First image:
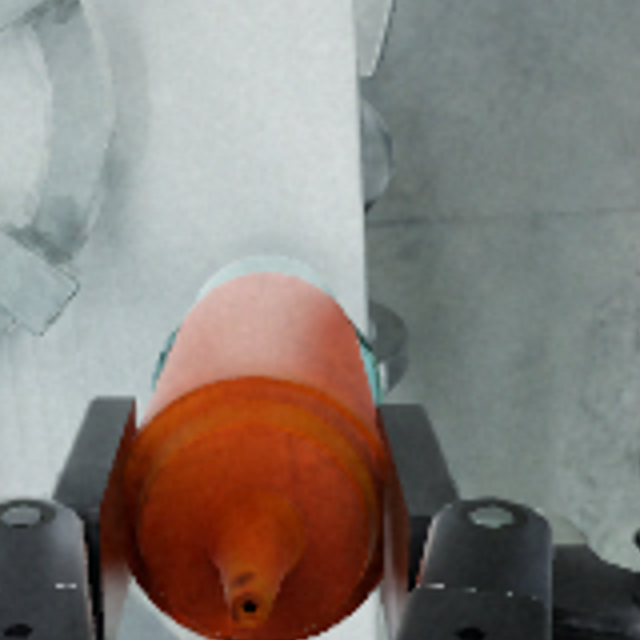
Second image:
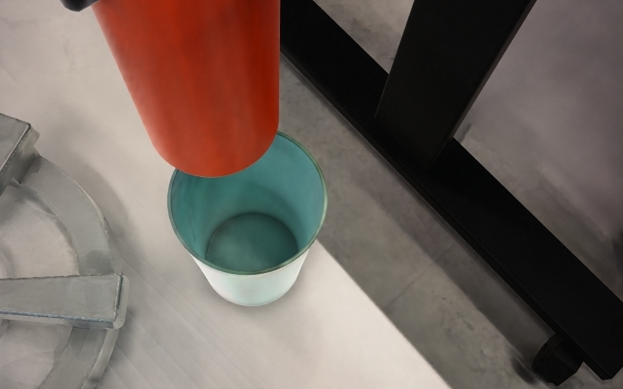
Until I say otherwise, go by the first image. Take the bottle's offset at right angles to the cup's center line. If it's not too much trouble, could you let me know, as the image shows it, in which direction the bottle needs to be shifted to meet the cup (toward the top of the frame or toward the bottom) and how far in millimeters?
Toward the bottom of the frame, 14.1 mm
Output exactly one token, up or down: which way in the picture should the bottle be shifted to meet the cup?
down
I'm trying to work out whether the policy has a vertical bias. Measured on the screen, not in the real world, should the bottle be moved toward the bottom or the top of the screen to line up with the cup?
Bottom
